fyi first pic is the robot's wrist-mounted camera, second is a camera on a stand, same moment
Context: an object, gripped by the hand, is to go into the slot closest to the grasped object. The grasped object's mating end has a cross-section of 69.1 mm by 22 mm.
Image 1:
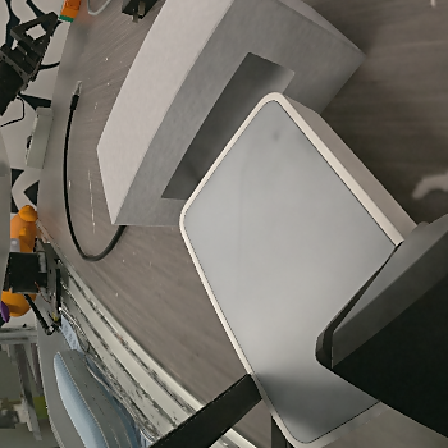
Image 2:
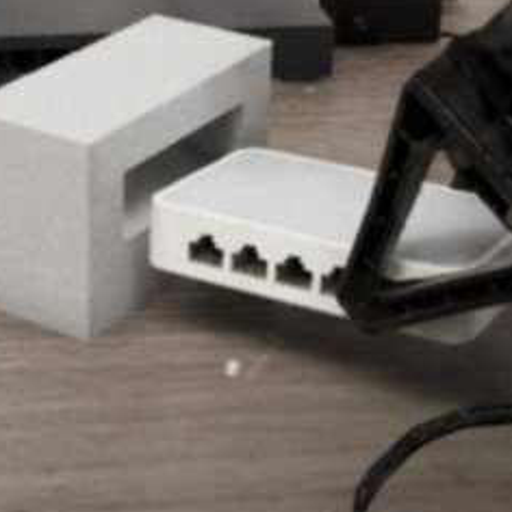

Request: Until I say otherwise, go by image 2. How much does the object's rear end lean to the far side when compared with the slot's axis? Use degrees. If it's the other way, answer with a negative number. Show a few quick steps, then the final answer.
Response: If it were straight, the object would be seen about 62° from end-on
It's seen about 64° from end-on
Its rear end leans 64 - 62 = 2° to the far side, so its leading end points to the near side
So: 2
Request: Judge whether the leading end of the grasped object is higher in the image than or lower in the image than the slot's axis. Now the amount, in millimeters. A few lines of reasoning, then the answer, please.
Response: Leading end at x=195, y=202, slot at x=185, y=169
Gap along the axis ≈ 7.1 mm
Pushed straight in, it lands at x=176, y=196
Its miss has a component of 28.6 px toward the bottom of the picture
Scale that way ≈ 3.08 px/mm
Offset = 28.6 / 3.08 = 9.3 mm
So: lower, 9.3 mm
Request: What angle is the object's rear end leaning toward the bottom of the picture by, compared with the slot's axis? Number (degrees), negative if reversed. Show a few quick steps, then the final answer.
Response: Leading end at x=195, y=202
50 mm back along its center line: x=339, y=235
If it were straight, that would be at x=335, y=243
The difference has a component of 9.0 px toward the top of the picture
At about 3.29 px/mm, that's 9.0 / 3.29 = 2.7 mm
Its rear end leans asin(2.7 / 50) = 3° that way, so its leading end points toward the bottom of the picture
So: -3
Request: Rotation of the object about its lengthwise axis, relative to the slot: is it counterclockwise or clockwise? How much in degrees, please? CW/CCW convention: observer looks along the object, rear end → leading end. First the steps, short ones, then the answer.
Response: Across its leading end, its midline runs from x=194, y=233 to x=197, y=170
Matched to the slot, that would run from x=195, y=232 to x=195, y=171
So it's rolled about 6° clockwise
So: clockwise, 6°
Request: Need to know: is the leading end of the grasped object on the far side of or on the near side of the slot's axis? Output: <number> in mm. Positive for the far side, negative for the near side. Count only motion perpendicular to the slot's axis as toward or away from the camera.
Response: -0.8
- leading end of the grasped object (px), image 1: x=238, y=162
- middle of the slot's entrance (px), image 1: x=223, y=137
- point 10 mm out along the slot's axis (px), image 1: x=232, y=155
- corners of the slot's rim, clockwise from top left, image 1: x=248, y=51, x=297, y=72, x=207, y=201, x=160, y=197
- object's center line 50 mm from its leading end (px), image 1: x=300, y=262
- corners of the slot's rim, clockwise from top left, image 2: x=123, y=172, x=243, y=101, x=241, y=166, x=123, y=243
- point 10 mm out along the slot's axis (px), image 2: x=212, y=176
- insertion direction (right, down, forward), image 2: [-0.81, -0.19, 0.56]
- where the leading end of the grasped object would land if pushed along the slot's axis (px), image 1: x=232, y=150
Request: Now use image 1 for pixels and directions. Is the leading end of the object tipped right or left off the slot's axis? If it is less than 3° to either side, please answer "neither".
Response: neither
